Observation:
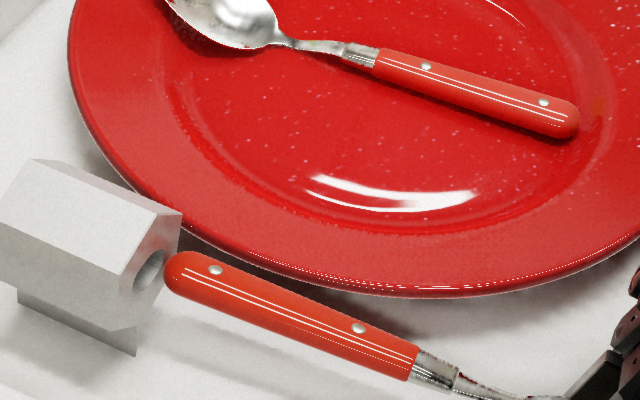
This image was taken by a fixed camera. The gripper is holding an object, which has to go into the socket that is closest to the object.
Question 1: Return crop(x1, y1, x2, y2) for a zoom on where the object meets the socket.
crop(50, 140, 290, 380)
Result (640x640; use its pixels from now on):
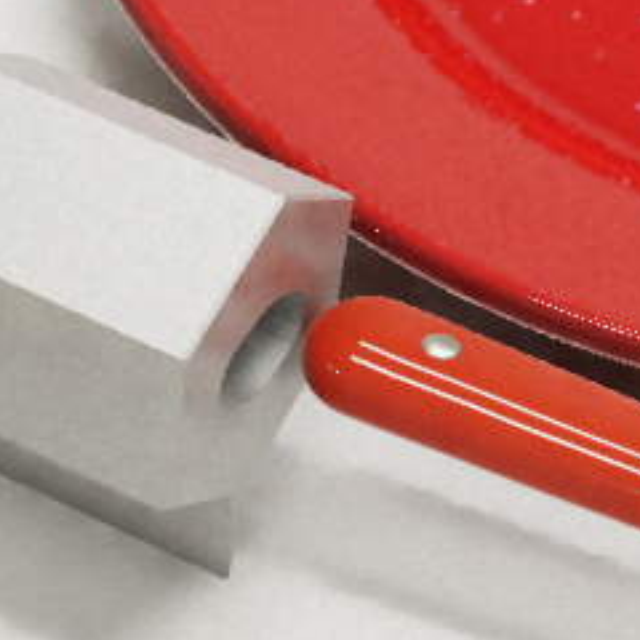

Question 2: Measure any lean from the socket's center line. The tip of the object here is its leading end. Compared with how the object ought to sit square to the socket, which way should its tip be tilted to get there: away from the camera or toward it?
Away from the camera

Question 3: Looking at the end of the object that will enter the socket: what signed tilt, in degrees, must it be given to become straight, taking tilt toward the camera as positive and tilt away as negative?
-6°

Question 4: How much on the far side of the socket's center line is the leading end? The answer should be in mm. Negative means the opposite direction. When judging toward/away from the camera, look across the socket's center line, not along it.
+11.2

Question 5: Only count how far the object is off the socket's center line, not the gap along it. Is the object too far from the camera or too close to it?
Too far from the camera, by 11.2 mm.

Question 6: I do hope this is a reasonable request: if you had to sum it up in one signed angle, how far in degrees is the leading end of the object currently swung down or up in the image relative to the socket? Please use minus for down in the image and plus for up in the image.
-2°

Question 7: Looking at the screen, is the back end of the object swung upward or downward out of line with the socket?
upward

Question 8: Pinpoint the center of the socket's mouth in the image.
(262, 351)

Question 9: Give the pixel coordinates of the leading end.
(307, 332)

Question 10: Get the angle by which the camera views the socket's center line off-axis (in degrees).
71°

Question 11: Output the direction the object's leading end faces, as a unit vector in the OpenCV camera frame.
[-0.93, -0.36, 0.12]

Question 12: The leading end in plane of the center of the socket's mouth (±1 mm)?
yes

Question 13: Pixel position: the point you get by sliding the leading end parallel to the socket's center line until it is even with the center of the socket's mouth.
(304, 330)

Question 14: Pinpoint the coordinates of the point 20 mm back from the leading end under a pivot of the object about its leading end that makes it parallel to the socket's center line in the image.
(449, 395)
